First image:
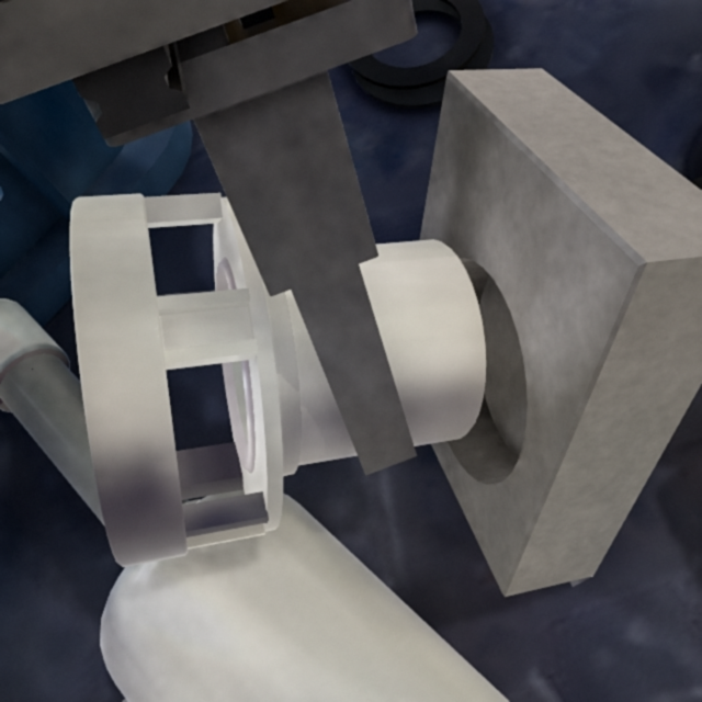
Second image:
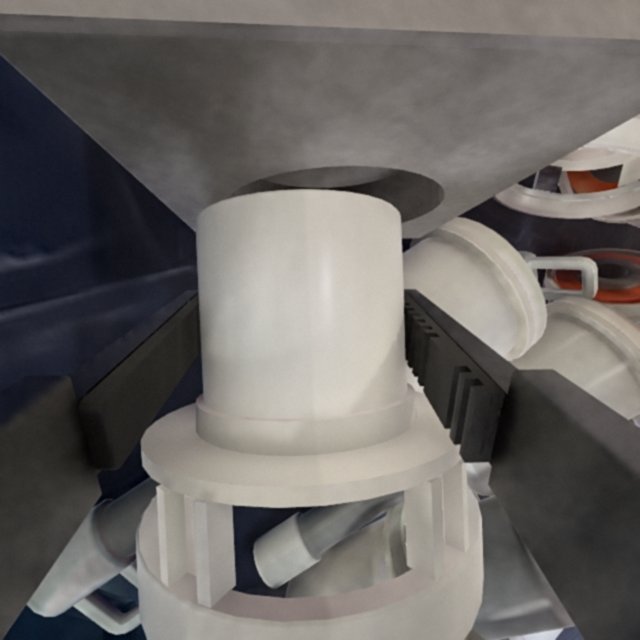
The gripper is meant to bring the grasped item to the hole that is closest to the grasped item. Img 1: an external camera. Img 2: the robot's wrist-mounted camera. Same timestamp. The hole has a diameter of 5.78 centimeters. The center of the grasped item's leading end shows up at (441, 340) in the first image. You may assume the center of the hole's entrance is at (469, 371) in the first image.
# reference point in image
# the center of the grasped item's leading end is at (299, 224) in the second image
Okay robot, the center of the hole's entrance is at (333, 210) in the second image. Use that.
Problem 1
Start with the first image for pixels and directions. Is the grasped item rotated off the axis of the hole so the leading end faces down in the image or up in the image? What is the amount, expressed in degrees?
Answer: down, 0.2°
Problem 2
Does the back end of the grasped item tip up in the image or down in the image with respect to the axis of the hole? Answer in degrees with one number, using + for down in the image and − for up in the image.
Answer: -0.2
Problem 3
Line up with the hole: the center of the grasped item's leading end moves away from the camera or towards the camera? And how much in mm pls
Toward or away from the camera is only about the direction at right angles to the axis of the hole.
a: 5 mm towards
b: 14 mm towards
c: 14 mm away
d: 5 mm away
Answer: a
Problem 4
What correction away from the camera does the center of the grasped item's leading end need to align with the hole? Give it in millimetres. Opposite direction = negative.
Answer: -5
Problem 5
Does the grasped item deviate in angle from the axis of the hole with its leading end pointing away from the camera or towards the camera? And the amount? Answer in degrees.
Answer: away, 0.3°
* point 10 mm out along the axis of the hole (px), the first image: (432, 376)
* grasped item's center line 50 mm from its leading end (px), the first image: (249, 363)
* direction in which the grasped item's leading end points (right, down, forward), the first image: [0.96, -0.12, 0.26]
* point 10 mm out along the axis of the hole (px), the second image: (334, 246)
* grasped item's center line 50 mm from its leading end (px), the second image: (307, 412)
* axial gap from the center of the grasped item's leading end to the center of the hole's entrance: 5 mm
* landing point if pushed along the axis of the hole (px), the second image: (298, 206)
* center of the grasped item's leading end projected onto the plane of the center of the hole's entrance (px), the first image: (456, 338)
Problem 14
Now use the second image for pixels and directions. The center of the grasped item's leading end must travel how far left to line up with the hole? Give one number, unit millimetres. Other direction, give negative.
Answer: -9
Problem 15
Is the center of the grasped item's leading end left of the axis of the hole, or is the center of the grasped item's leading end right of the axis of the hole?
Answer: left
